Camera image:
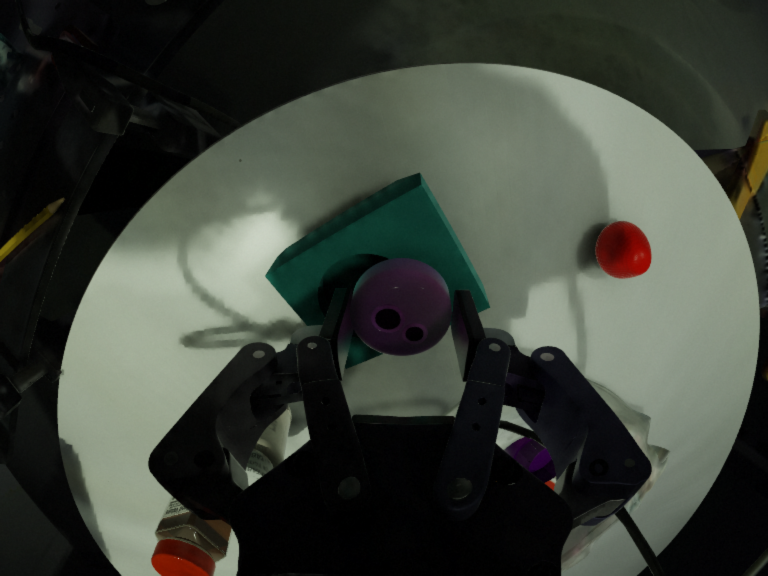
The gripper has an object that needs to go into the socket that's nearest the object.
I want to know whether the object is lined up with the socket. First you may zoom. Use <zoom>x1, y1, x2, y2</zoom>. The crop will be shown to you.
<zoom>250, 150, 570, 470</zoom>
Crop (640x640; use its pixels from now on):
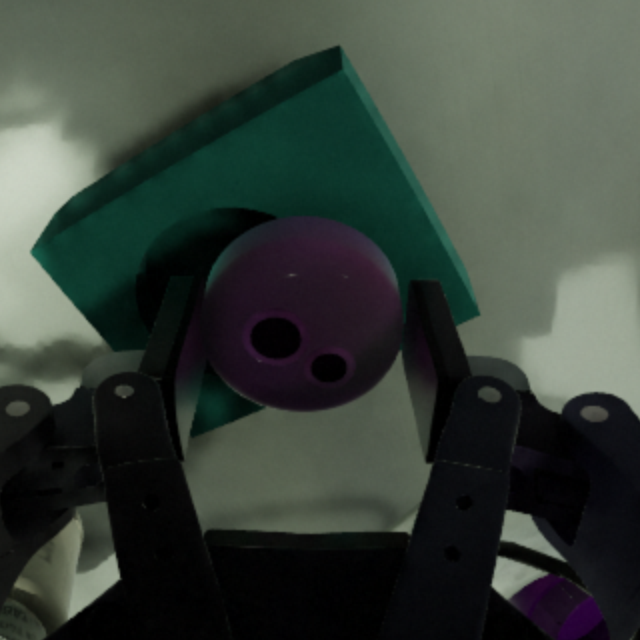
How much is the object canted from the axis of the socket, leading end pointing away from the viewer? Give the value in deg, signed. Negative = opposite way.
1
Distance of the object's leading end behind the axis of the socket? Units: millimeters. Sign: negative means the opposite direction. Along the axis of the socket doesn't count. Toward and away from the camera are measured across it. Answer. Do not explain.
-8
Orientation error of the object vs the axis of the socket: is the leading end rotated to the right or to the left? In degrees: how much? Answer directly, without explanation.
1° left
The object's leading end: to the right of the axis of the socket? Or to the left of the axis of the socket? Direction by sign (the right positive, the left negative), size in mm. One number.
16
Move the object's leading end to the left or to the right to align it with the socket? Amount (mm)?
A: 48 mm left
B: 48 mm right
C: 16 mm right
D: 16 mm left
D
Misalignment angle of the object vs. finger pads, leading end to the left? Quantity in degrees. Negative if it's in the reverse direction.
0
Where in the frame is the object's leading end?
(301, 301)
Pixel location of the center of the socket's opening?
(234, 299)
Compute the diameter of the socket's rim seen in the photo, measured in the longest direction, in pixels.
202
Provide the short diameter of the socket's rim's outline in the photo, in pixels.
169
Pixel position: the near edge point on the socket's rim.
(241, 207)
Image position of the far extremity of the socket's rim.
(227, 377)
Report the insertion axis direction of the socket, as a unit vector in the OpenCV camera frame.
[0.06, -0.53, 0.84]
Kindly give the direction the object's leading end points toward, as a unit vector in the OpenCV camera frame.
[0.05, -0.52, 0.85]
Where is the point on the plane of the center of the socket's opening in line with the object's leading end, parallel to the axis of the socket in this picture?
(302, 280)
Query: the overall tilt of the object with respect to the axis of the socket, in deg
1
